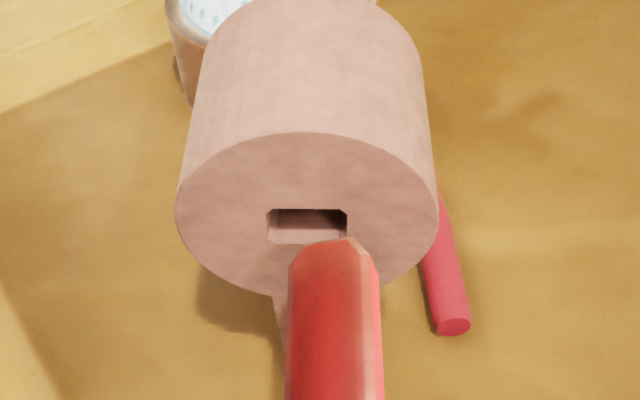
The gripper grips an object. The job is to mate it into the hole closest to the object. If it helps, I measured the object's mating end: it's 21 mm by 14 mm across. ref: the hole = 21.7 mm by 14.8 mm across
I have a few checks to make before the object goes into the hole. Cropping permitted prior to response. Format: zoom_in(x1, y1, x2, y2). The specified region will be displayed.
zoom_in(170, 60, 510, 400)
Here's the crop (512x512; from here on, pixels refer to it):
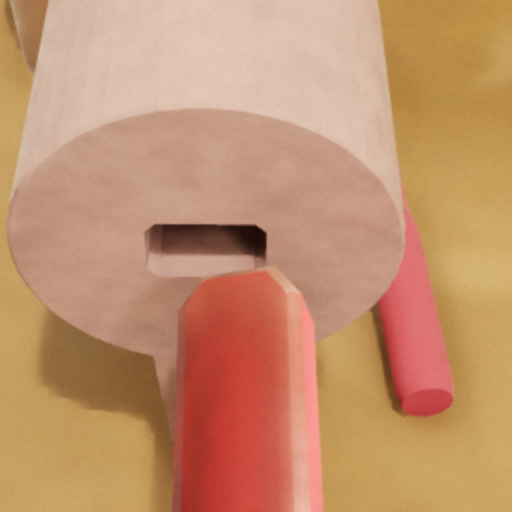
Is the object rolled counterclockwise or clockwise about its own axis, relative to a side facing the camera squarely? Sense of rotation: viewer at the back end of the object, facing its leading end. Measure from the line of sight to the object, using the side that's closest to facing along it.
counterclockwise
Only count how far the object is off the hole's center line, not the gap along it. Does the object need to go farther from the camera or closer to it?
Farther from the camera, by 5.4 mm.
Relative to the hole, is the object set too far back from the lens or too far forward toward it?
Too far forward toward the lens, 5.4 mm.
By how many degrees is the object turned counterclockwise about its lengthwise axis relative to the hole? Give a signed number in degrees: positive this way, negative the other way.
15
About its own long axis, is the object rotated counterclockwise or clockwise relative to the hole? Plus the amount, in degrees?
15° counterclockwise
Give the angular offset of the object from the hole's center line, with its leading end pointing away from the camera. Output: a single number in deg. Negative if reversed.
-6
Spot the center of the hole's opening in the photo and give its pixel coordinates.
(205,251)
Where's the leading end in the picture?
(246,286)
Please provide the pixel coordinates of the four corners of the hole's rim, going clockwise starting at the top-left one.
(143,223), (267,224), (265,277), (147,276)
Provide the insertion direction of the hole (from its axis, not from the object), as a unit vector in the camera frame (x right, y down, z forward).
[0.02, -0.75, 0.67]
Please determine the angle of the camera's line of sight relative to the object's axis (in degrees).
58
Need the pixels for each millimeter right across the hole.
5.6
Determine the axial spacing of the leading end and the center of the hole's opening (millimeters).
12.0
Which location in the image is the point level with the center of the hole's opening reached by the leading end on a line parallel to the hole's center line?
(246,232)
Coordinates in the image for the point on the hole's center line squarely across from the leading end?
(204,304)
